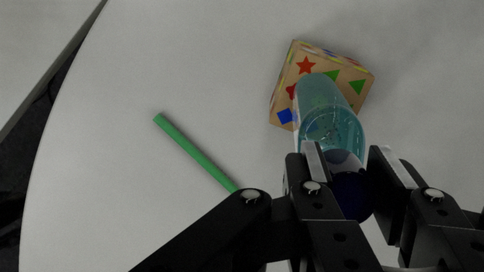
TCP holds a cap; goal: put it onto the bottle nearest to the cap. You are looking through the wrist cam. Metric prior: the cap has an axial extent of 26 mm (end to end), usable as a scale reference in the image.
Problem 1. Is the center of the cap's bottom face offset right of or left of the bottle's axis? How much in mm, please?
0 mm
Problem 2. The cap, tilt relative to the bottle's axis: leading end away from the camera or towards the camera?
Away
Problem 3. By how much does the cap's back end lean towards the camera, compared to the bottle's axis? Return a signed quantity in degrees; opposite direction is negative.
2
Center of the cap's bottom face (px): (336, 172)
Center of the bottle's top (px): (333, 163)
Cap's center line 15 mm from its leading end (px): (341, 187)
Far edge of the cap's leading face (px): (342, 194)
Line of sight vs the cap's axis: 24°
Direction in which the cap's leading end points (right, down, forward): [0.08, -0.31, 0.95]
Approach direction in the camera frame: [0.09, -0.35, 0.93]
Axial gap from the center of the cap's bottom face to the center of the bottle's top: 9 mm
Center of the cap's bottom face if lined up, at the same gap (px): (336, 172)
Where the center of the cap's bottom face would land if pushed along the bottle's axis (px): (333, 163)
